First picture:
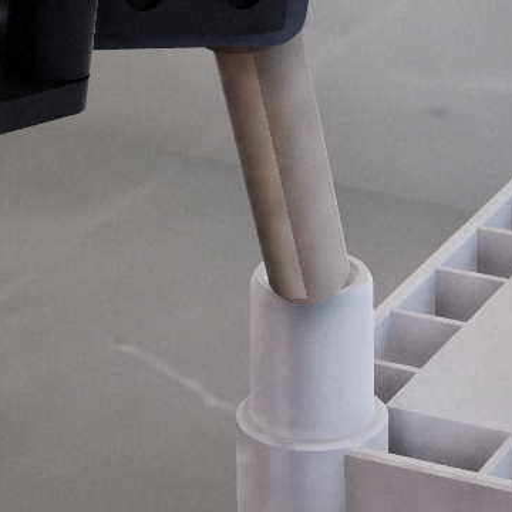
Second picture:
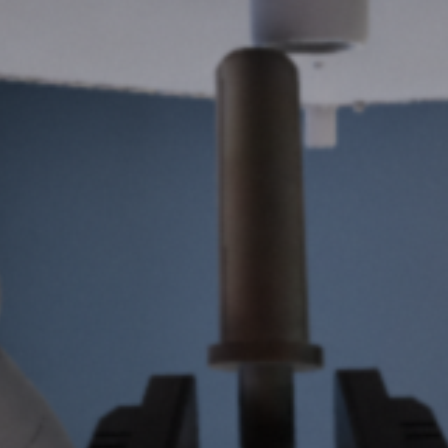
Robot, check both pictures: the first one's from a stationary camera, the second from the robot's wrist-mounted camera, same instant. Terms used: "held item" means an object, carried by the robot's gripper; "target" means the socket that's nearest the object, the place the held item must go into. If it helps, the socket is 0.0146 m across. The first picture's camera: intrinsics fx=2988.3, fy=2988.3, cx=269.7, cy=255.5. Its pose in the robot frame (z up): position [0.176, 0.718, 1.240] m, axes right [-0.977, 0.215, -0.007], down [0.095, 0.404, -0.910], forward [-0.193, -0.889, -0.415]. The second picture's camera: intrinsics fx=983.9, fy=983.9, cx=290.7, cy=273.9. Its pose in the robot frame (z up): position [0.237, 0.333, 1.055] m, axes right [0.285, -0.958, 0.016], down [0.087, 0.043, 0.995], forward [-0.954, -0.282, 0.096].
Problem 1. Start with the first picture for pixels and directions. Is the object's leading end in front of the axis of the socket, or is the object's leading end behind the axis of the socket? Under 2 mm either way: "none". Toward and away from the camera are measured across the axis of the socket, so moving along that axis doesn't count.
in front
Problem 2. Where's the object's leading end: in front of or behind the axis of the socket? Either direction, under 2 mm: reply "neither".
in front
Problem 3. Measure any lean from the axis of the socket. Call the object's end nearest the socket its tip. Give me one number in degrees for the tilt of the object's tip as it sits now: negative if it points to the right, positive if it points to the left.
-10.5°
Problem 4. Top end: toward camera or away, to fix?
away
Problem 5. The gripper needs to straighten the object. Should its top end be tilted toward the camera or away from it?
away
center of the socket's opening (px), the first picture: [311, 272]
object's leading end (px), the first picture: [310, 287]
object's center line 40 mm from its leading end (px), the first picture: [263, 73]
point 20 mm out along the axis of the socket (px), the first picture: [311, 161]
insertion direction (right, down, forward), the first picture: [0.01, 0.91, 0.42]
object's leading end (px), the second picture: [256, 57]
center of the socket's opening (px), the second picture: [310, 47]
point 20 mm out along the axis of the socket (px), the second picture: [311, 165]
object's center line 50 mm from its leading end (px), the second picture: [254, 360]
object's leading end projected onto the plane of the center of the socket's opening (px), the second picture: [256, 44]
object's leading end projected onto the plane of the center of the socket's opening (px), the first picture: [310, 299]
